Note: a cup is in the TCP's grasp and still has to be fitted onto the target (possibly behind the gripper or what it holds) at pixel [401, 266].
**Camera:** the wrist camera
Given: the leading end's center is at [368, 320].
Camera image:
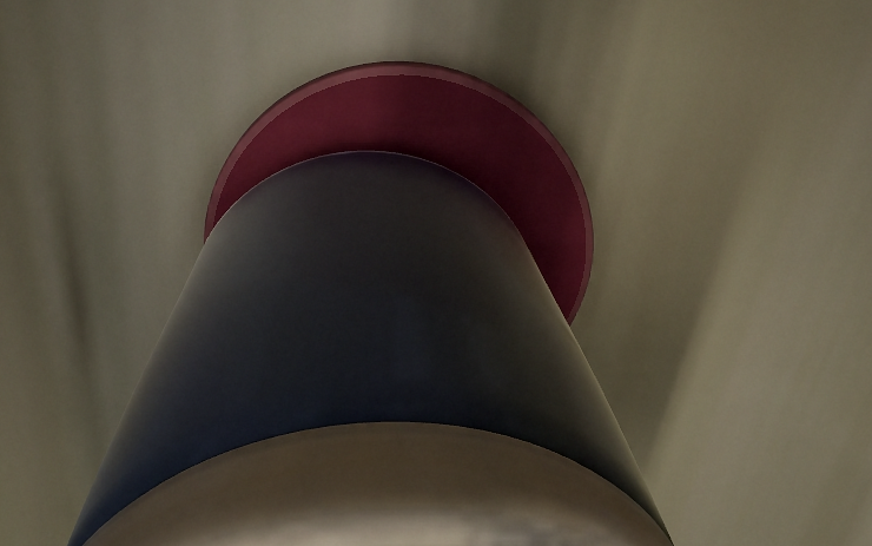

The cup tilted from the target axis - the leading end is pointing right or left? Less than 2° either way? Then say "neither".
neither
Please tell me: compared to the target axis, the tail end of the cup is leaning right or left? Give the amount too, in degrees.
Right, 1.2°
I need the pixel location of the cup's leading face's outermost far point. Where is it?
[372, 459]
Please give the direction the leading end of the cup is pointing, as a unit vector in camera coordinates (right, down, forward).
[-0.10, -0.43, 0.90]
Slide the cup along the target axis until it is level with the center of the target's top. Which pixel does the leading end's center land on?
[368, 300]
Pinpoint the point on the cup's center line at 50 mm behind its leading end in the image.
[371, 469]
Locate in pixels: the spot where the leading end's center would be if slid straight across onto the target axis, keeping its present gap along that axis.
[402, 284]
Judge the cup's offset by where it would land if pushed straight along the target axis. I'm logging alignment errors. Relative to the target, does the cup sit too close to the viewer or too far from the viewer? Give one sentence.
It sits too far from the viewer.
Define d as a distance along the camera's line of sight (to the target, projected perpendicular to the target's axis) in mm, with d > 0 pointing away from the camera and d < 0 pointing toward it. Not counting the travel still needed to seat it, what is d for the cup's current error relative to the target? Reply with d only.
9
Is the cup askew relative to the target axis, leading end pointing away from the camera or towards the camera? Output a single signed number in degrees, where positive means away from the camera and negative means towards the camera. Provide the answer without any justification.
0.9
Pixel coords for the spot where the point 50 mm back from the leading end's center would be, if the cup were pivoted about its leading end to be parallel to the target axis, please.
[364, 473]
